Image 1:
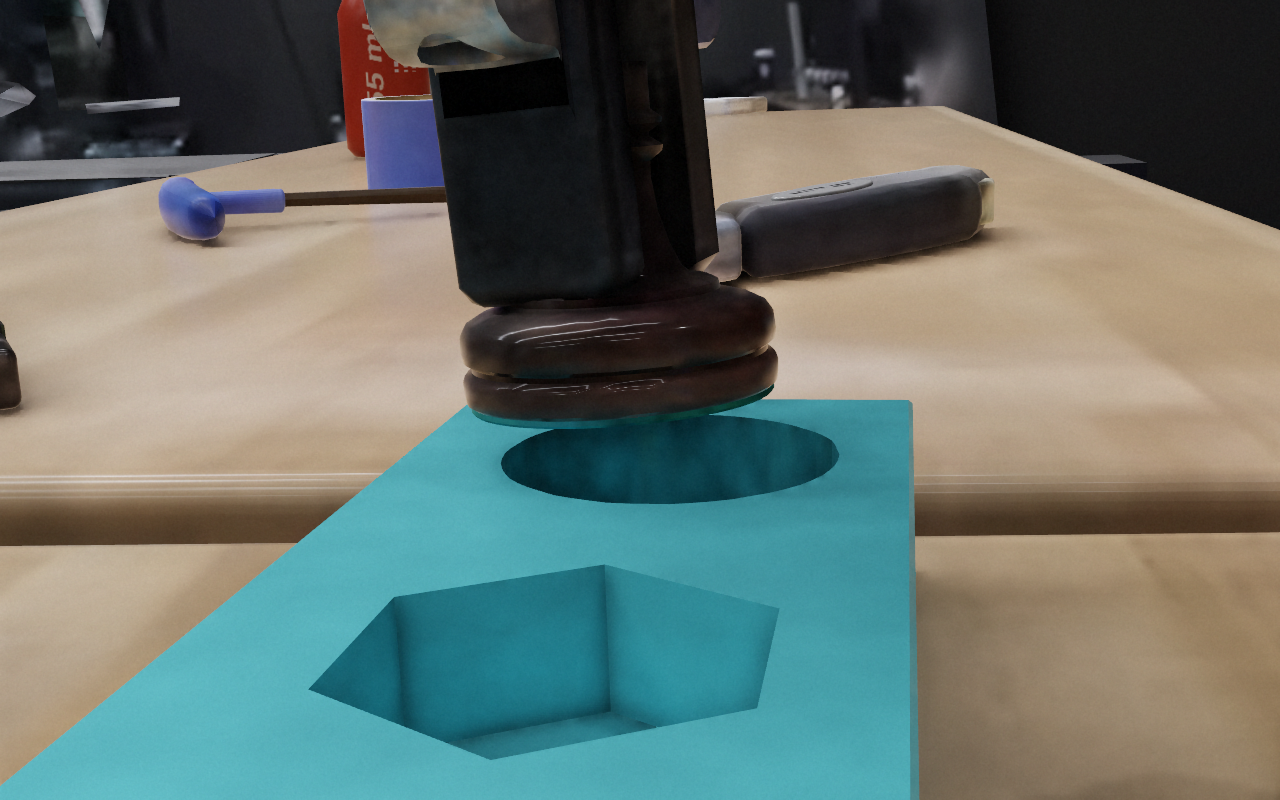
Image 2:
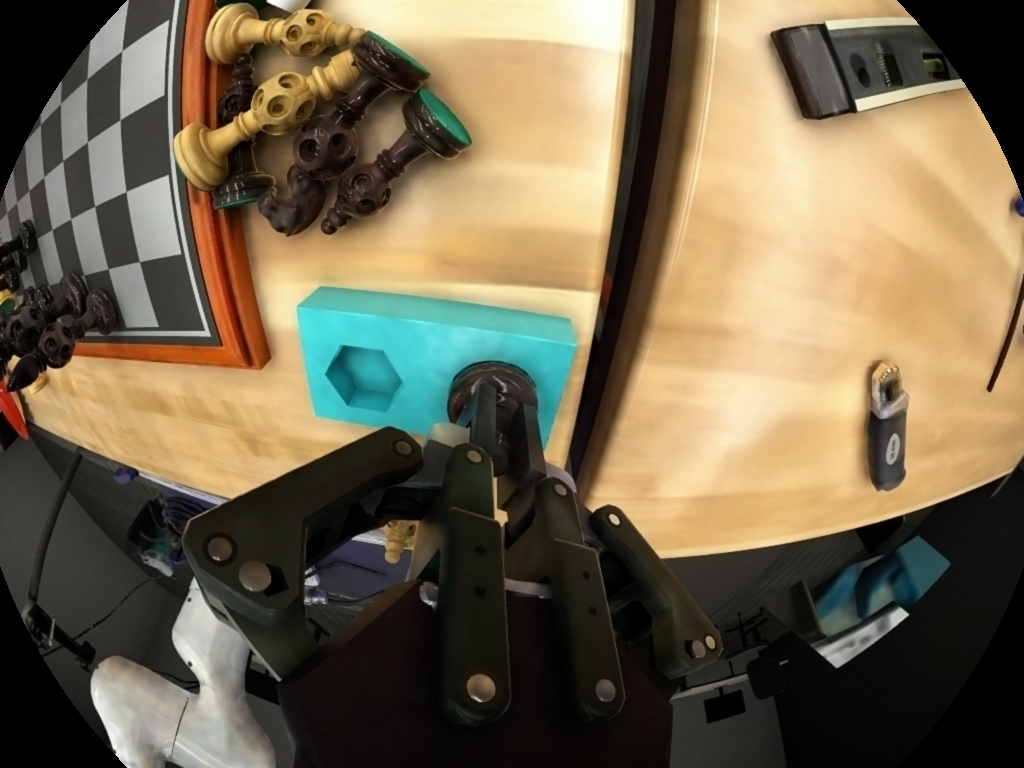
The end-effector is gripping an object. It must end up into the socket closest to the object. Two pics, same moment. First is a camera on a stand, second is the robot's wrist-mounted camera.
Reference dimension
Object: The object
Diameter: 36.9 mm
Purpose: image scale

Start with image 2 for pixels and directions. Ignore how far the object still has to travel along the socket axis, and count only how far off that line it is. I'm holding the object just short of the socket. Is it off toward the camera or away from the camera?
It's off toward the camera.
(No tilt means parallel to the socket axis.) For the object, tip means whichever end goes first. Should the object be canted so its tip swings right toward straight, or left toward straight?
Right
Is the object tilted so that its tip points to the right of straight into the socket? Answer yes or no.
no
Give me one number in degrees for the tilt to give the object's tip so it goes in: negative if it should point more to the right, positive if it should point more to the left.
-2.3°
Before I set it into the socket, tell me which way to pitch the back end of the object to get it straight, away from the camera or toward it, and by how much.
Away from the camera by 3.1°
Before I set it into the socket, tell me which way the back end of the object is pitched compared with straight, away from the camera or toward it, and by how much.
Toward the camera by 3.1°
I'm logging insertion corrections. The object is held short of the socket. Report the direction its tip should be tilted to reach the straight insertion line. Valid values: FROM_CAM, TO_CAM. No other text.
TO_CAM
